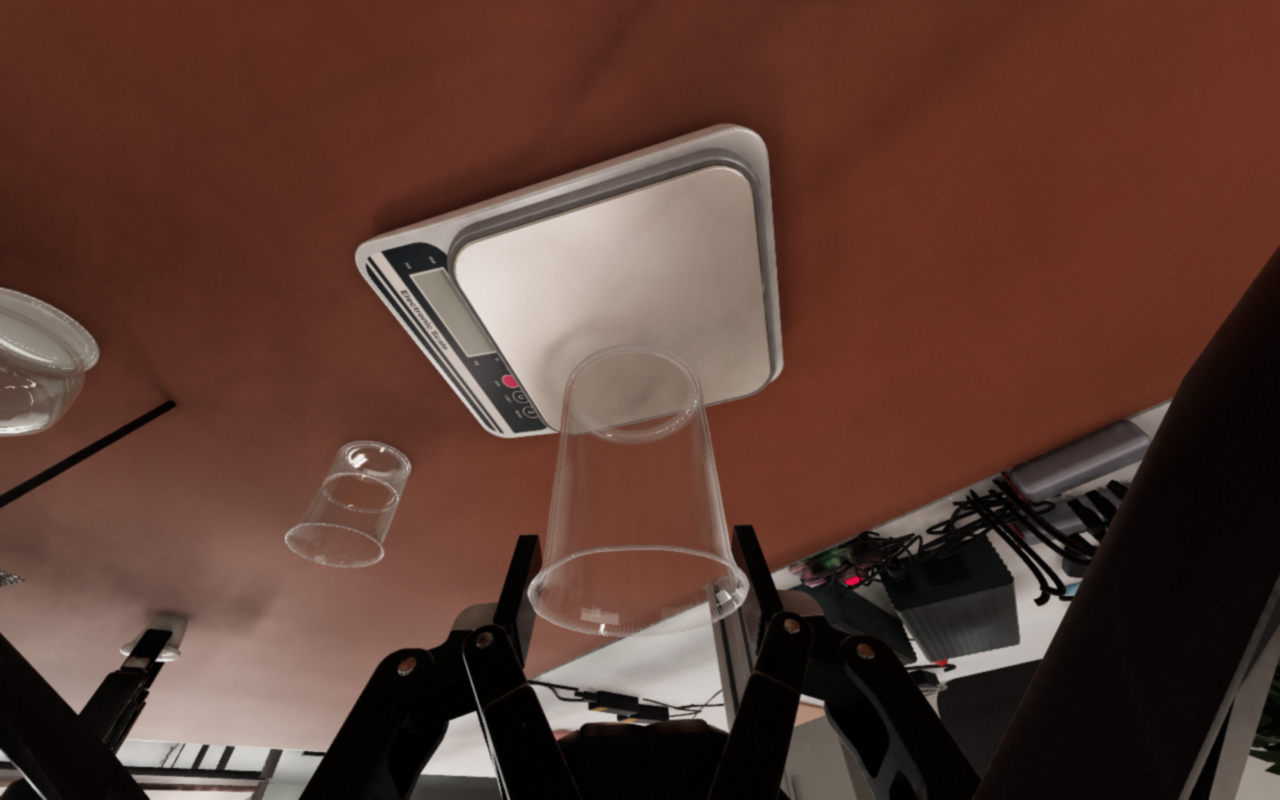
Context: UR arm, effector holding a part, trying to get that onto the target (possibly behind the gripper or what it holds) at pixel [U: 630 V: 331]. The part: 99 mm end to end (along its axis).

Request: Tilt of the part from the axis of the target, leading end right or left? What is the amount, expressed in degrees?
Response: right, 1 degree
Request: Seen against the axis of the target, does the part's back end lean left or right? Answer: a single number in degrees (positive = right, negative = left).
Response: -1
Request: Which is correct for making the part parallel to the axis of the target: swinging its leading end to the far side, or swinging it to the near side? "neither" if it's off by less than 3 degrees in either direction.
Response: neither
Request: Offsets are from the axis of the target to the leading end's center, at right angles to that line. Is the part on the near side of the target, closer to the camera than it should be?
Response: No
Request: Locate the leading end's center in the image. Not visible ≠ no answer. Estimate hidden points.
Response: (633, 394)
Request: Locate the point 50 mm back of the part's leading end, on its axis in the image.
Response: (635, 479)
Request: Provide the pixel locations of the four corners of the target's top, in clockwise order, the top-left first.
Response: (435, 251), (751, 152), (774, 389), (556, 440)
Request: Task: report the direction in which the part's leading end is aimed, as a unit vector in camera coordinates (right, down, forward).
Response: [-0.03, -0.71, 0.71]
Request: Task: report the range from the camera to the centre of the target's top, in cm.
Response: 23.3 cm
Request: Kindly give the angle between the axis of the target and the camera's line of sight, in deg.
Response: 36 degrees
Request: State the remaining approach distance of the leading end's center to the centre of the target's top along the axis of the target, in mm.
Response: 30 mm
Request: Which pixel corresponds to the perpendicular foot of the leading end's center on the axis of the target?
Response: (633, 369)
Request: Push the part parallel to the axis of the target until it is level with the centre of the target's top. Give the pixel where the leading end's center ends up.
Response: (630, 356)
